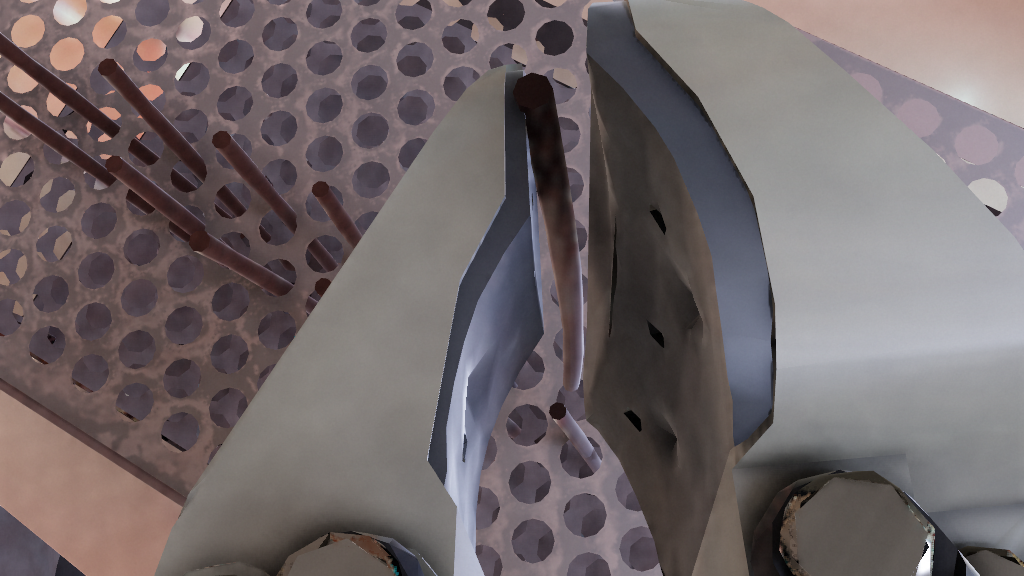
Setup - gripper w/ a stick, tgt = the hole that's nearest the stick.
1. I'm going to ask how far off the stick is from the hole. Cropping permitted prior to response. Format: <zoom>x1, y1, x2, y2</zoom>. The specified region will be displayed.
<zoom>550, 310, 680, 440</zoom>
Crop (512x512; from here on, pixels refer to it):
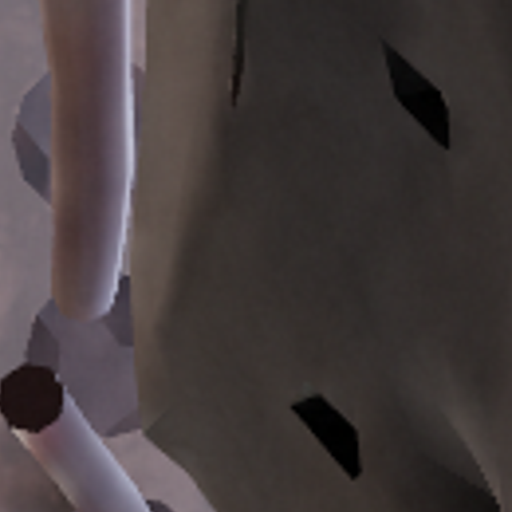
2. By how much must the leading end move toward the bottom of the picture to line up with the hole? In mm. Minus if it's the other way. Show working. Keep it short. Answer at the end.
Leading end at (84, 290), hole at (108, 354)
Gap along the axis ≈ 19.1 mm
Pushed straight in, it lands at (120, 359)
Its miss has a component of 6.2 px toward the bottom of the picture
Scale that way ≈ 20.5 px/mm
Offset = 6.2 / 20.5 = 0.3 mm
Answer: -0.3
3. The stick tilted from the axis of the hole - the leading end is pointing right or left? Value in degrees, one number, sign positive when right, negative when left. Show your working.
Leading end at (84, 290)
30 mm back along its center line: (64, 139)
If it were straight, that would be at (12, 152)
The difference has a component of 52.6 px right
At about 26.17 px/mm, that's 52.6 / 26.17 = 2.0 mm
Its rear end leans asin(2.0 / 30) = 4° that way, so its leading end points left
Answer: -4
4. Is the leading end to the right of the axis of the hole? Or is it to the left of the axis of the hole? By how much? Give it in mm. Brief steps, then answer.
Leading end at (84, 290), hole at (108, 354)
Gap along the axis ≈ 19.1 mm
Pushed straight in, it lands at (120, 359)
Its miss has a component of 12.0 px right
Scale that way ≈ 20.63 px/mm
Offset = 12.0 / 20.63 = 0.6 mm
Answer: right, 0.6 mm
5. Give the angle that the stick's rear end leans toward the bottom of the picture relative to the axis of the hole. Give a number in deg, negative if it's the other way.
-1
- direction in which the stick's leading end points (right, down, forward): [0.07, 0.27, 0.96]
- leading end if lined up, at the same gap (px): (71, 284)
